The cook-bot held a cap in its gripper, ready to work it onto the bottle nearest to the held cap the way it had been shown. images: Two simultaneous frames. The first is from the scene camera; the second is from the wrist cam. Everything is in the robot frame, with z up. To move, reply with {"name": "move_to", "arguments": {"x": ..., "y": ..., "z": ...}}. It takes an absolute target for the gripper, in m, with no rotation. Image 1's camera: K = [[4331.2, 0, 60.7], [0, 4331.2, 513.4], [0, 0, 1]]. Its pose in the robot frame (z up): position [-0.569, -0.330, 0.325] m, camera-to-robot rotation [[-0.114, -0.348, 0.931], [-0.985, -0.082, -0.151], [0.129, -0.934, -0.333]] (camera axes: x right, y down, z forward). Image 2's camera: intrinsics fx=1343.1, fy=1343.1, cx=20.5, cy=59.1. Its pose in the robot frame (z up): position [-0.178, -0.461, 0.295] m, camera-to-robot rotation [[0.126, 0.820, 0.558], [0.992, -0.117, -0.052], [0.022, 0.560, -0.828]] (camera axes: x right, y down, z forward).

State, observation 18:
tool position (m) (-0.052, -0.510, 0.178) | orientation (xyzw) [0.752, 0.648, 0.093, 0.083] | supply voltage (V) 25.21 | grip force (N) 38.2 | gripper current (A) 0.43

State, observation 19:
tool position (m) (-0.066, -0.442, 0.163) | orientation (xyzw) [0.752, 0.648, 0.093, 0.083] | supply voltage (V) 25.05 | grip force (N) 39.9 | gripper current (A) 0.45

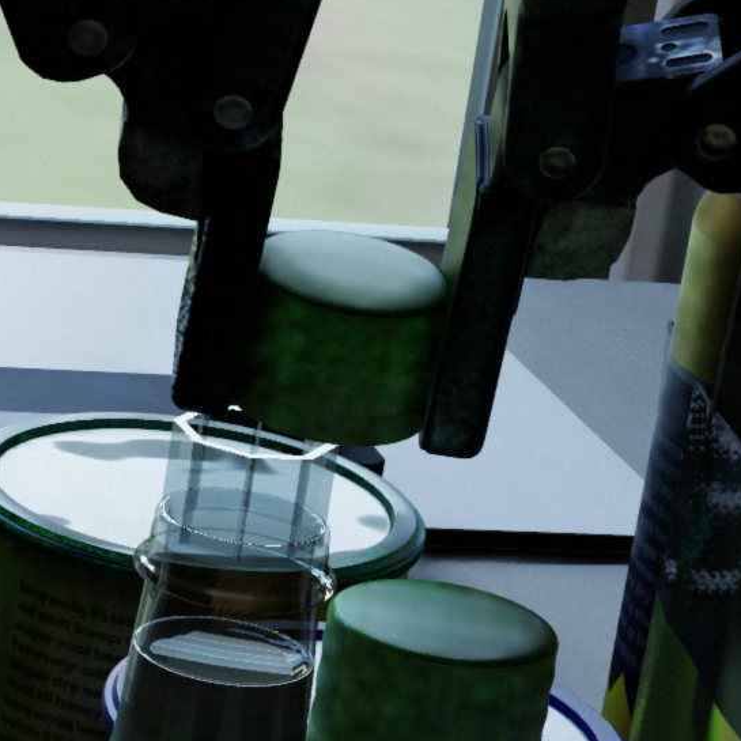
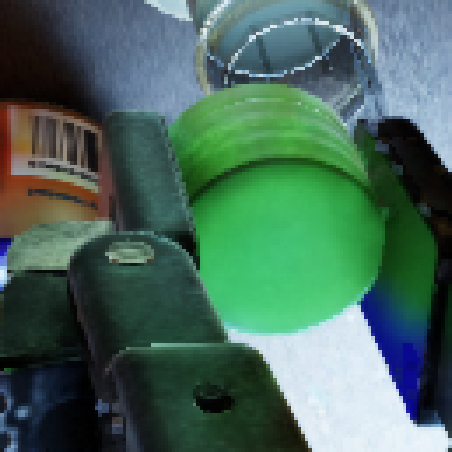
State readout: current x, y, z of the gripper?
(-0.066, -0.442, 0.163)

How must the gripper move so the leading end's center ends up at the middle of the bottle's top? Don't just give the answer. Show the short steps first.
Now at (-0.066, -0.442, 0.163)
Move by (-0.001, 0.008, -0.004)
x: -0.066 - 0.001 = -0.067
y: -0.442 + 0.008 = -0.434
z: 0.163 - 0.004 = 0.159
So: {"name": "move_to", "arguments": {"x": -0.067, "y": -0.434, "z": 0.159}}

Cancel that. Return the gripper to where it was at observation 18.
{"name": "move_to", "arguments": {"x": -0.052, "y": -0.510, "z": 0.178}}

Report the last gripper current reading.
0.45 A
